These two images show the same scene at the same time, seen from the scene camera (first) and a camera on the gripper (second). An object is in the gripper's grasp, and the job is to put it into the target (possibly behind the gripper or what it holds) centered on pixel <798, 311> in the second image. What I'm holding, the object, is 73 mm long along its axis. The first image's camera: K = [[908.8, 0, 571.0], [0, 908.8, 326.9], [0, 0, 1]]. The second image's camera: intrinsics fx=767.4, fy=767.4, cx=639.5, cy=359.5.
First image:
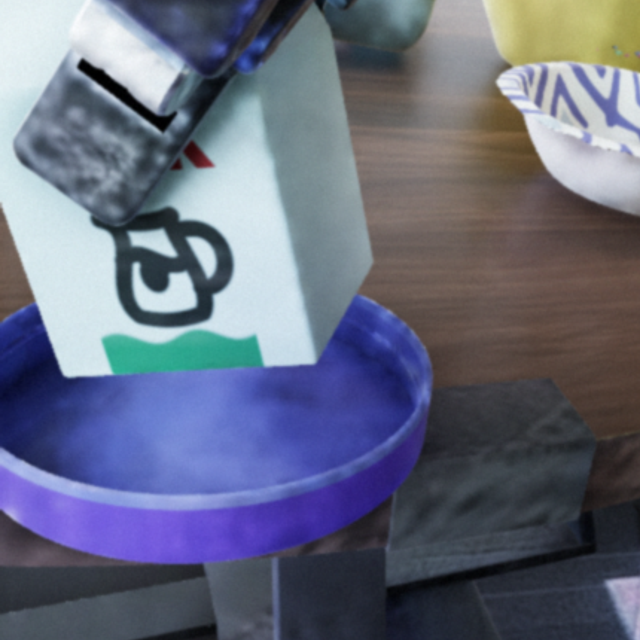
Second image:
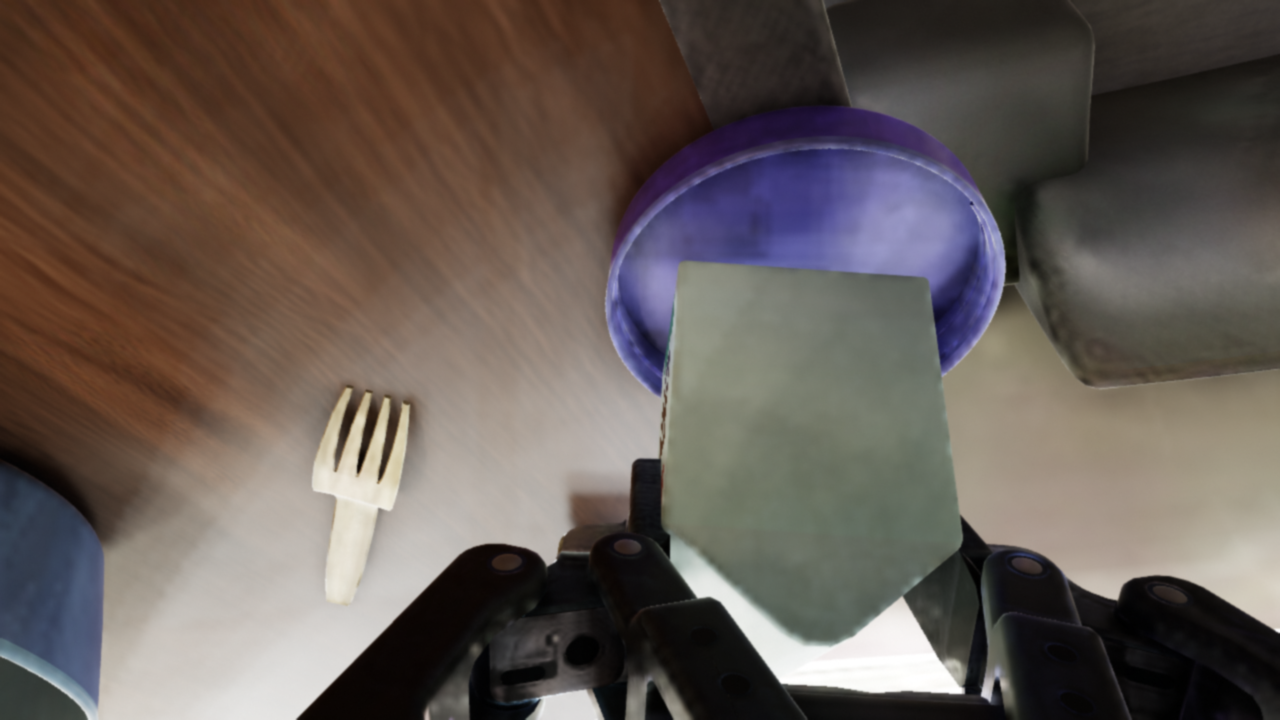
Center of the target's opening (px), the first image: (214, 363)
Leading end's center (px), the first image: (235, 315)
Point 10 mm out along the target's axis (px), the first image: (214, 322)
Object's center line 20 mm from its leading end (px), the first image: (212, 229)
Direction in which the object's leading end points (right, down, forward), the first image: [0.08, 0.89, 0.44]
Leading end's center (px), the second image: (779, 330)
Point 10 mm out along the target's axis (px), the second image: (803, 341)
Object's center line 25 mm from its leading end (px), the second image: (782, 430)
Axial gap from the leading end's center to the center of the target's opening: 9.1 mm
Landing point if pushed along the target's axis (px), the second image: (776, 303)
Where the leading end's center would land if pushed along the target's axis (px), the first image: (234, 352)

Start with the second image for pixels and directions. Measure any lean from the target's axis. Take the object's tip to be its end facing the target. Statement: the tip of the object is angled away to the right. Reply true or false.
true

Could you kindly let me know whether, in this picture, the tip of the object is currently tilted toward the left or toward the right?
The tip is tilted toward the right.

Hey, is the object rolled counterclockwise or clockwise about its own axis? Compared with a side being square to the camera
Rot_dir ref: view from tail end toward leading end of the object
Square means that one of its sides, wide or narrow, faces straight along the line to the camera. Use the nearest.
Clockwise

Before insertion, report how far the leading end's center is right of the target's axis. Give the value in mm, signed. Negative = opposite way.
-4.9

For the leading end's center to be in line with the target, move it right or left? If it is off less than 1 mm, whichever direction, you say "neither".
Right

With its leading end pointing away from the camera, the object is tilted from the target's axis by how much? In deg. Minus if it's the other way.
-14

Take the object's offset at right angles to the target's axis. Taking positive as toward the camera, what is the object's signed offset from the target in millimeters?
+3.9 mm
